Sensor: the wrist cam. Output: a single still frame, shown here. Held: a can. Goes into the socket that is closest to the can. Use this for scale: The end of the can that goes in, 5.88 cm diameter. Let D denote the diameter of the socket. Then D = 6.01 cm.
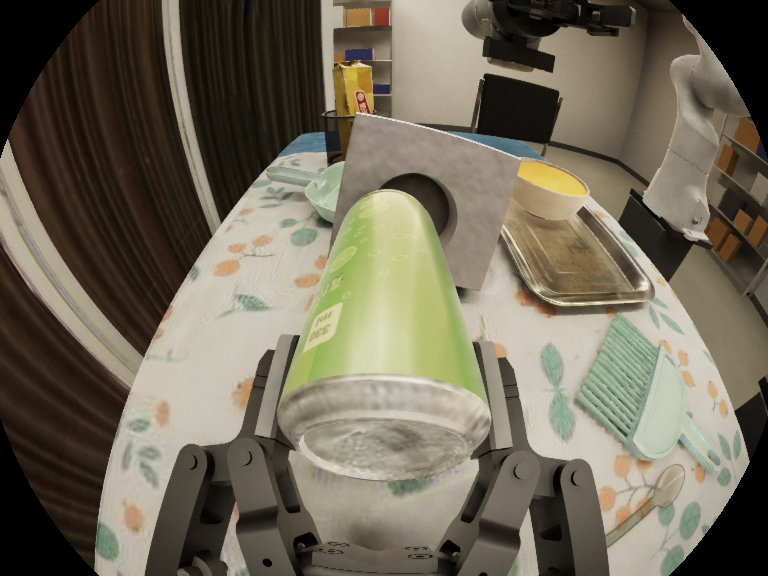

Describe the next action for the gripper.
Tilt the can's rear end 10.4° up in the image, pivoting on its leading end. Move the can 17 mm right and 7 mm up in the image. Then push it straight in.
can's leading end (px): (388, 230)
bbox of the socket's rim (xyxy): [369, 173, 457, 259]
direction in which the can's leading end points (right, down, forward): [0.03, -0.57, 0.82]
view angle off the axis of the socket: 11.0°
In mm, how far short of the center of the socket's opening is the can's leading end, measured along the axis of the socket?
Can't tell exactly when looking along the axis: roughly 0 to 18 mm. A look from the side would settle it.
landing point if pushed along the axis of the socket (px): (388, 228)
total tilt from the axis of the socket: 10.5°
